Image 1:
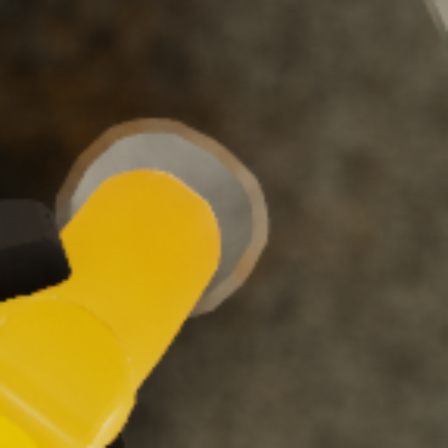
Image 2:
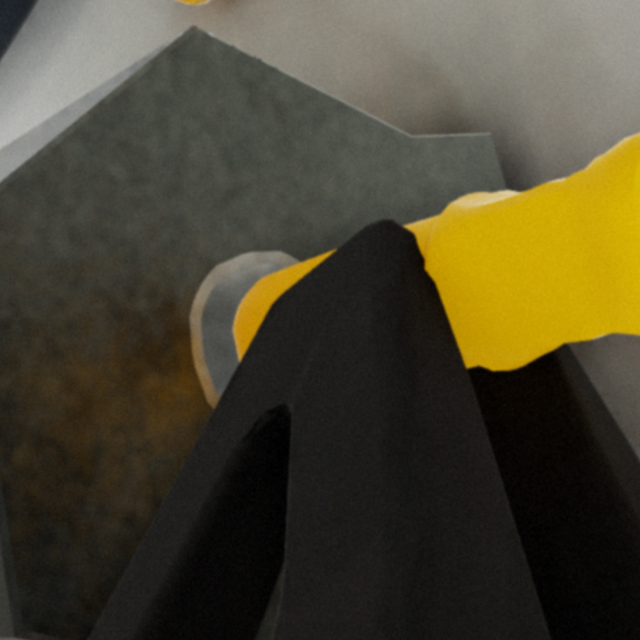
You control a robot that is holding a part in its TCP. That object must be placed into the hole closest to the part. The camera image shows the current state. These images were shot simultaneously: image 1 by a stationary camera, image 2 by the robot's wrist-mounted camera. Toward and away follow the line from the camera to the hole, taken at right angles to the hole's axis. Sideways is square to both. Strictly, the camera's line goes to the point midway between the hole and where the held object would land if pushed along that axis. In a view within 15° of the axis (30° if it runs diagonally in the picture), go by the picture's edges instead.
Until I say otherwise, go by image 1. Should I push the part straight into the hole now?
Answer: Not yet. Swing the part's tail end 4° to the right, pivoting on its leading end. Then guide it straight in.

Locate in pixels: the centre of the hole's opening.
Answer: [161, 219]

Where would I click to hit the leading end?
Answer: [155, 230]

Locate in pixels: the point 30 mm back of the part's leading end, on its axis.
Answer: [51, 374]

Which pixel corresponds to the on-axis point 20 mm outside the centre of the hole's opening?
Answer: [111, 321]

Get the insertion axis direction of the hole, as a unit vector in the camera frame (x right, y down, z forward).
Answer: [0.10, -0.36, 0.93]

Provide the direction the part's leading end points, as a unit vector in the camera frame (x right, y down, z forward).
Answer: [0.16, -0.33, 0.93]

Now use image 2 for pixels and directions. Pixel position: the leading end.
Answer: [278, 337]

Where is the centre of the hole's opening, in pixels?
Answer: [266, 338]

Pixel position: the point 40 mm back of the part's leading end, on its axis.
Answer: [580, 255]

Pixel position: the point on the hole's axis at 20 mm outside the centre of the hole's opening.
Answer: [404, 298]

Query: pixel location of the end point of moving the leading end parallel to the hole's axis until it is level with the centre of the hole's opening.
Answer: [267, 341]

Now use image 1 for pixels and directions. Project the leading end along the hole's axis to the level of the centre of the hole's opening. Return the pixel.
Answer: [159, 221]
